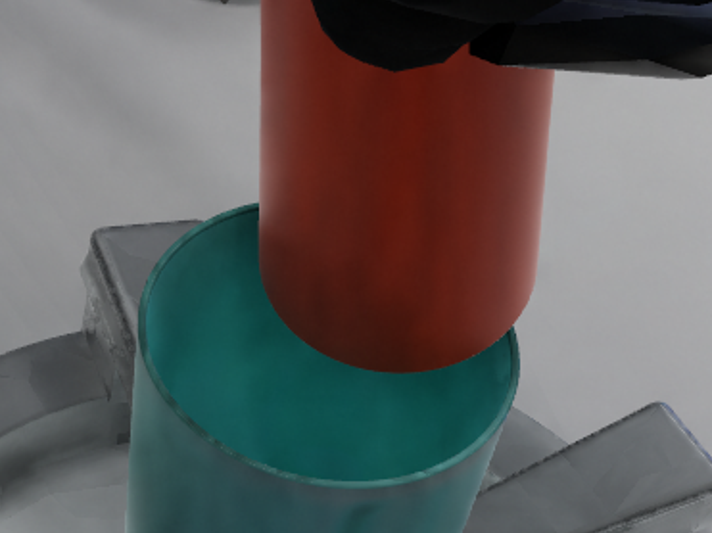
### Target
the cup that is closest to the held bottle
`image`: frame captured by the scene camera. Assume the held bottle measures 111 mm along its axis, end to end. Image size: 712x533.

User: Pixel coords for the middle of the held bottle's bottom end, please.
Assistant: x=398, y=258
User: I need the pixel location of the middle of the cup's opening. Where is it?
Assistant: x=330, y=339
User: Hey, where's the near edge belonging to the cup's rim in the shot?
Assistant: x=299, y=474
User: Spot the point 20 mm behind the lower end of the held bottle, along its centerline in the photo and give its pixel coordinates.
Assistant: x=401, y=161
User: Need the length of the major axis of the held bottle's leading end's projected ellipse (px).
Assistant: 279
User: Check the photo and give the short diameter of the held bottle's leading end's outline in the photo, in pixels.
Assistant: 226
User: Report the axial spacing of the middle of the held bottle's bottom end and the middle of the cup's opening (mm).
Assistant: 5
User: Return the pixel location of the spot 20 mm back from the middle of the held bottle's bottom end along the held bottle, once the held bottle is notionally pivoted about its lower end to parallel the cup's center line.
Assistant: x=424, y=146
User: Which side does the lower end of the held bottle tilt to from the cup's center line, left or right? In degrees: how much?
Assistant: 6 deg right
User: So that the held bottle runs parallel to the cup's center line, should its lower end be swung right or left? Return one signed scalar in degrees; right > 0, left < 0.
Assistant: -6
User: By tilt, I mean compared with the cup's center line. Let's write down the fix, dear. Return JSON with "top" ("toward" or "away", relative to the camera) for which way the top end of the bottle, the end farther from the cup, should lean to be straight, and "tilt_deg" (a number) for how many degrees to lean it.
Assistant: {"top": "away", "tilt_deg": 9}
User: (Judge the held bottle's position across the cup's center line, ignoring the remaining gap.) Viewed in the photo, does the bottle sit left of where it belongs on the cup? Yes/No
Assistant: No
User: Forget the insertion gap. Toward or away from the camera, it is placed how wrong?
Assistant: Too far away from the camera
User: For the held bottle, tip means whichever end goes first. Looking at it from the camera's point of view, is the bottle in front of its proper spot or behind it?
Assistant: behind
